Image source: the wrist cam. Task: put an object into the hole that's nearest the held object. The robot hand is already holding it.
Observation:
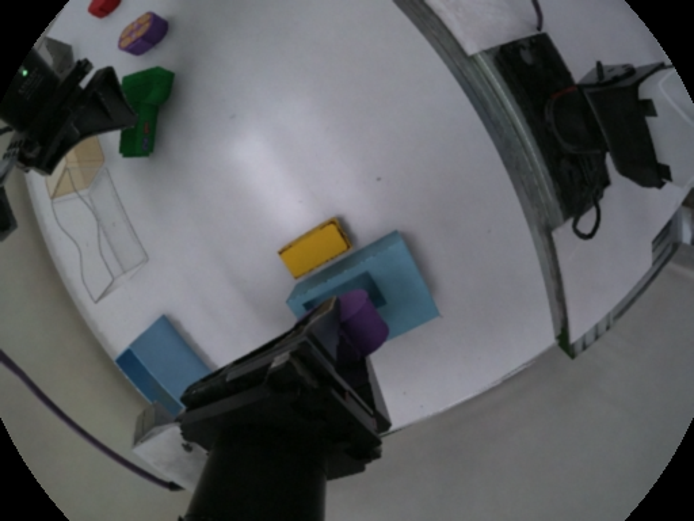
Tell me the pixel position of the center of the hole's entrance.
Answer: (344, 304)

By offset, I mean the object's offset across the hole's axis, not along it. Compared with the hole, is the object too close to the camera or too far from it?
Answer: Too close

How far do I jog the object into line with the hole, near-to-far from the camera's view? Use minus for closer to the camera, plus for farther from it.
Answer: +6.3 mm

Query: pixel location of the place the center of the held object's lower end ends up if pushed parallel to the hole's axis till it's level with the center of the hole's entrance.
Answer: (345, 298)

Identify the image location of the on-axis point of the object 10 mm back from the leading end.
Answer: (341, 322)

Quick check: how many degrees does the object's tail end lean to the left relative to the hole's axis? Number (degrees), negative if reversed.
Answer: 5

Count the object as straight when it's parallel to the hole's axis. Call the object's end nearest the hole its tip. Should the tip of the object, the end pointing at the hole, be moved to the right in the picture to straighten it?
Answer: No

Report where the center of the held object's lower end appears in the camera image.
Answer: (343, 314)

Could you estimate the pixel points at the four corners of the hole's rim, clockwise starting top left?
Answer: (301, 304), (367, 270), (387, 303), (323, 333)

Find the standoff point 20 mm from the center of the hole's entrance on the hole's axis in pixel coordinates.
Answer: (342, 315)

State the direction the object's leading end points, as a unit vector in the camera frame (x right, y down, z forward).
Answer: [0.15, -0.40, 0.90]

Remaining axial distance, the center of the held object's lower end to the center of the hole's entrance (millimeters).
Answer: Hard to tell at this size: roughly 25 to 49 mm. A closer look would settle it.

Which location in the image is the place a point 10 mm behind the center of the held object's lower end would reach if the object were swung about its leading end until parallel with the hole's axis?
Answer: (342, 321)
